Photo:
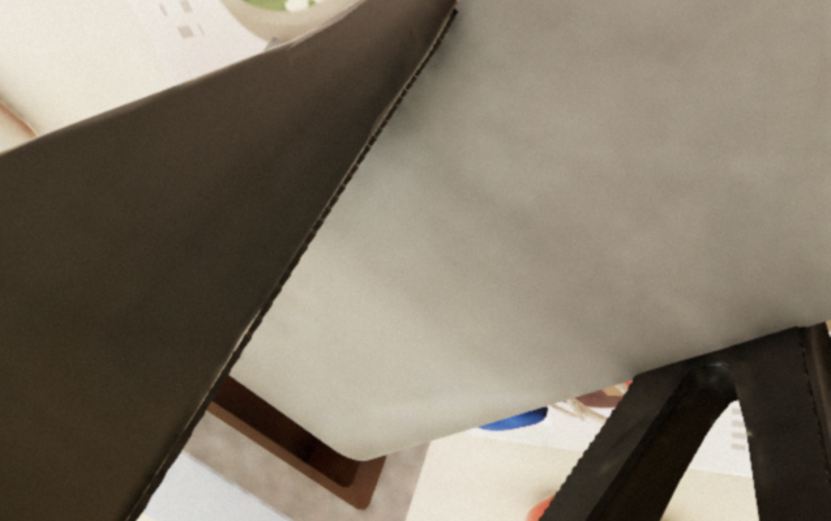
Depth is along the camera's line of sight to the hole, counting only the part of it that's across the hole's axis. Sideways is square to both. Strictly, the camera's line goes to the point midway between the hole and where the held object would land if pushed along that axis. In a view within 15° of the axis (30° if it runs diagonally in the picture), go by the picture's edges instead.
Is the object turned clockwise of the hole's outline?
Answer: Yes.
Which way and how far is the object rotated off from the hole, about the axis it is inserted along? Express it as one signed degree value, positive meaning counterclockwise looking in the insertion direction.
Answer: -2.2°
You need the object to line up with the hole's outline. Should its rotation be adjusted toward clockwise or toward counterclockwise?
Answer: It should be adjusted toward counterclockwise.
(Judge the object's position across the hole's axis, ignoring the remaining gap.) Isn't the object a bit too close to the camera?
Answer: No
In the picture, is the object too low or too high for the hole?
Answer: It's too high in the picture.
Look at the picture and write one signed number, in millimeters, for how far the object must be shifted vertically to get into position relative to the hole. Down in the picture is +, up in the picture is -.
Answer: +3.2 mm
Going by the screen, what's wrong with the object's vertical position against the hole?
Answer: It's high
